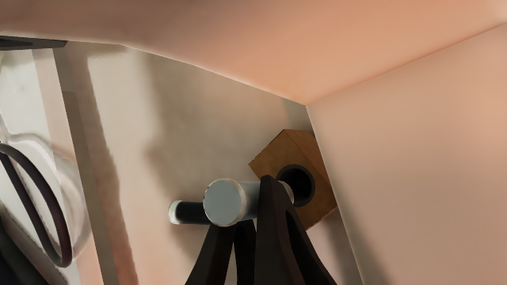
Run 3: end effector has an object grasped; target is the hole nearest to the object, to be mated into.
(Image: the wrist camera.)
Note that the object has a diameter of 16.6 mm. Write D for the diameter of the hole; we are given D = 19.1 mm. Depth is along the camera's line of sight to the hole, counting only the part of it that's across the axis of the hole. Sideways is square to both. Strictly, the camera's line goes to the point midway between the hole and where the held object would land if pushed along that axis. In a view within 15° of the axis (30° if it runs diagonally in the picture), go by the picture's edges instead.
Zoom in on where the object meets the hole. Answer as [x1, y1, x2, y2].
[210, 140, 350, 280]
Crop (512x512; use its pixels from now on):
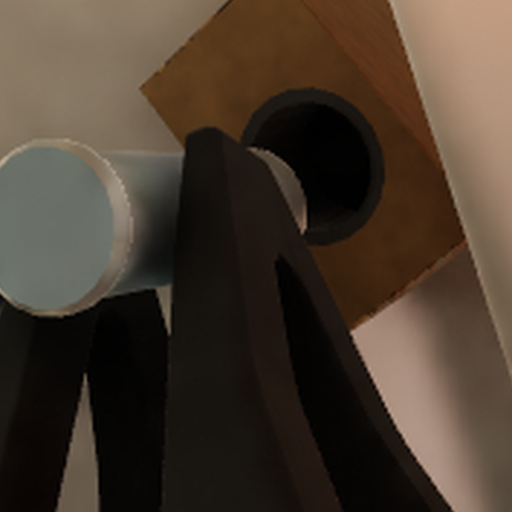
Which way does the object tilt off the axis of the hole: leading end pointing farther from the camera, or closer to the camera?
farther
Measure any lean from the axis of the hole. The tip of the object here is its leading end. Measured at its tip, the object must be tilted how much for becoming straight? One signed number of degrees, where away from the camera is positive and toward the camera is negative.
-5°
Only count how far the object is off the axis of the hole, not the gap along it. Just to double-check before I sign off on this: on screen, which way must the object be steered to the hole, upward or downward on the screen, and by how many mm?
Upward, 3.1 mm
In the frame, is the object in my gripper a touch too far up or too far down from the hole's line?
down
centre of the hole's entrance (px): [308, 166]
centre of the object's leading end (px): [248, 211]
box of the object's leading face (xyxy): [191, 147, 308, 275]
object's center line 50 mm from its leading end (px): [45, 227]
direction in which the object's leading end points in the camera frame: [0.45, 0.12, 0.88]
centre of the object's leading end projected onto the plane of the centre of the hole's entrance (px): [313, 187]
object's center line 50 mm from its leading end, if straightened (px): [26, 292]
